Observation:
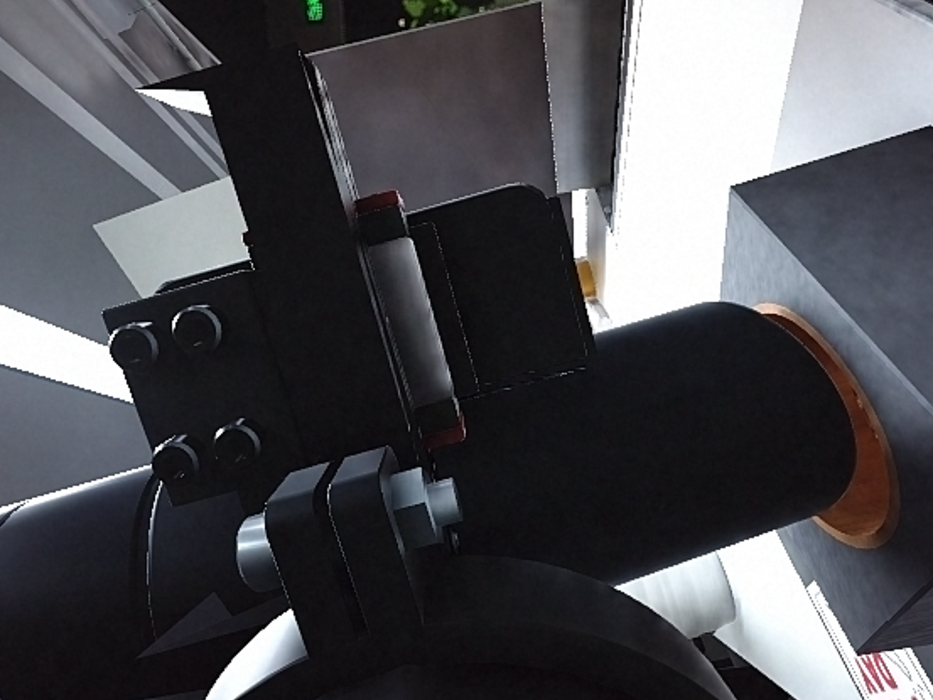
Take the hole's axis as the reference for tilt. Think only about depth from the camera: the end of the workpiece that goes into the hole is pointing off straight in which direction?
Away from the camera

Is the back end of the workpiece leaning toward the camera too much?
Yes

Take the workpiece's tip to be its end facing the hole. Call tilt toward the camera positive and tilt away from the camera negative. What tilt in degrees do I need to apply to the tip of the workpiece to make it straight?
+15°

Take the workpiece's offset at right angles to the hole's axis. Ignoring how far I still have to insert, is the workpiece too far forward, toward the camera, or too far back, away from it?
It's too far forward.

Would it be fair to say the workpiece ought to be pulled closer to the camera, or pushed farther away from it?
pushed

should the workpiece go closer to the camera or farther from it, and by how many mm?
farther from the camera, 5 mm

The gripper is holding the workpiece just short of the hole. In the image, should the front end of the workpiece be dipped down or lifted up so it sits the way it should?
down

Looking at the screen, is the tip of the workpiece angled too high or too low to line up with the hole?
Too high

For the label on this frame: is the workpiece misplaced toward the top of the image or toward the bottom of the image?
Top

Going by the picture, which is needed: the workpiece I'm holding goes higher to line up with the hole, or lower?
lower

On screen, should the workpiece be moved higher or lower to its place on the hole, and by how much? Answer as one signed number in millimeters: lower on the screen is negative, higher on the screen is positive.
-8 mm
